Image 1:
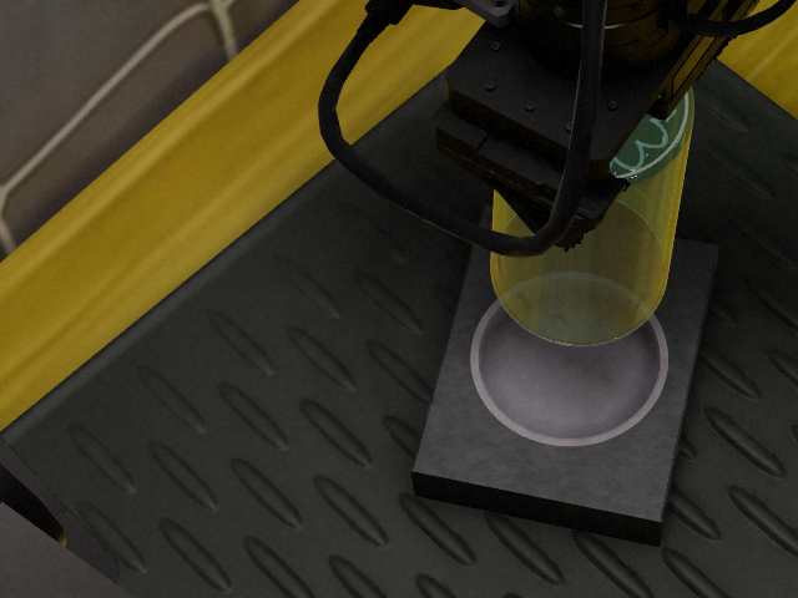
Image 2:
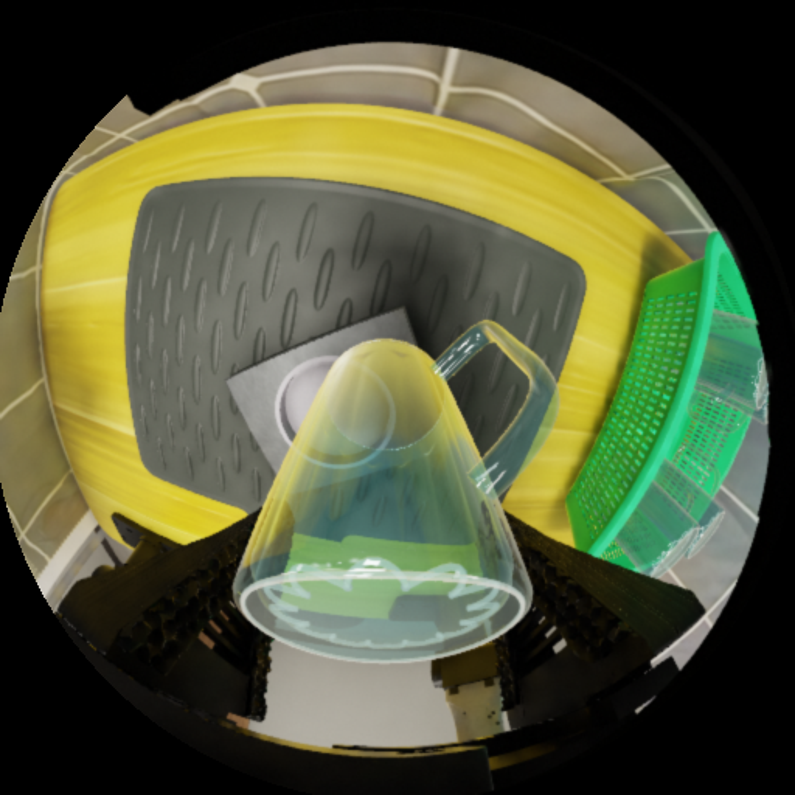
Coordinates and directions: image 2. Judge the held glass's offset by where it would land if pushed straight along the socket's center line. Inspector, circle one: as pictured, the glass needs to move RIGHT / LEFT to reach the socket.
Left
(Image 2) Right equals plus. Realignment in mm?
-30.3 mm
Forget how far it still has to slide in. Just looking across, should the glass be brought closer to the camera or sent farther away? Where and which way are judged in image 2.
farther away
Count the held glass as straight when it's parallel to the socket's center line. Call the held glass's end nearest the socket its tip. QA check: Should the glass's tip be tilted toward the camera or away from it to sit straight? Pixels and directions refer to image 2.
The tip should be tilted 4.0° away from the camera.
